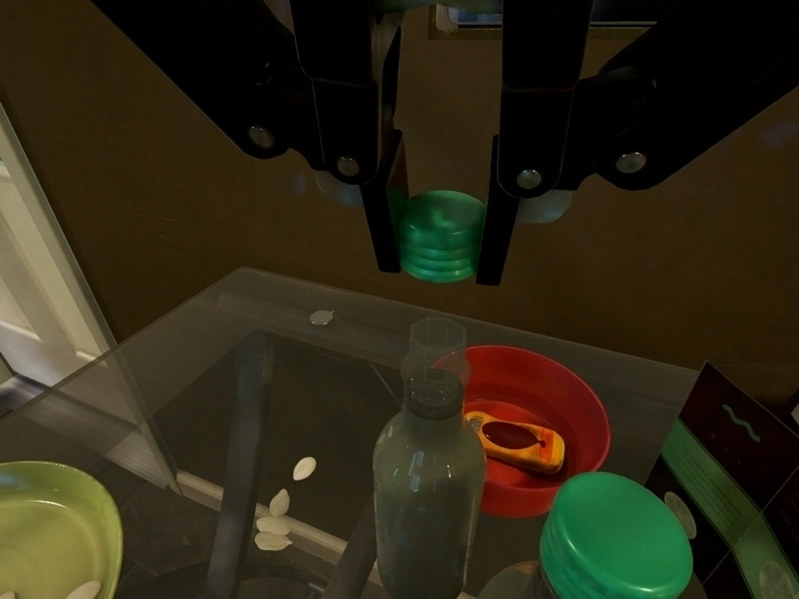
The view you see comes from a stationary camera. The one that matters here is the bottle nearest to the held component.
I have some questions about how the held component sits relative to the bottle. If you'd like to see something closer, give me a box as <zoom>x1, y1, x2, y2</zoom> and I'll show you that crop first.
<zoom>310, 180, 530, 400</zoom>
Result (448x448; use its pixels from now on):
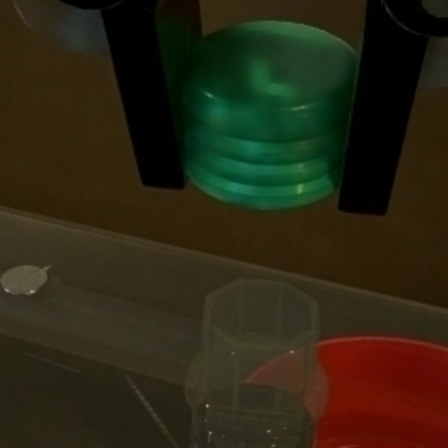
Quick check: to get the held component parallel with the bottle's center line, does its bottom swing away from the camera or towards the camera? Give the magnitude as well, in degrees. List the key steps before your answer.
Bottom at (266, 159)
10 mm back along its center line: (269, 102)
If it were straight, that would be at (270, 97)
The difference has a component of 4.0 px towards the camera
At about 2.74 px/mm, that's 4.0 / 2.74 = 1.5 mm
Its upper end leans asin(1.5 / 10) = 9° that way, so its bottom points away from the camera
Final answer: Towards, 9 degrees
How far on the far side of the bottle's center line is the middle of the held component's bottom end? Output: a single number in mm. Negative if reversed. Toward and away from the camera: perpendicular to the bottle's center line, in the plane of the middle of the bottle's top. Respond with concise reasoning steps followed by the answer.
Bottom at (266, 159), bottle at (261, 312)
Gap along the axis ≈ 27.4 mm
Pushed straight on, it lands at (256, 304)
Its miss has a component of 7.8 px away from the camera
Scale that way ≈ 3.6 px/mm
Offset = 7.8 / 3.6 = 2.2 mm
Final answer: +2.2
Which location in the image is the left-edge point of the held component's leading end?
(180, 155)
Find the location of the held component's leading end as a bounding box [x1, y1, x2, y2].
[180, 112, 352, 213]
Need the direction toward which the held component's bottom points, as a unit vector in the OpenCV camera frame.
[0.02, 0.75, 0.66]
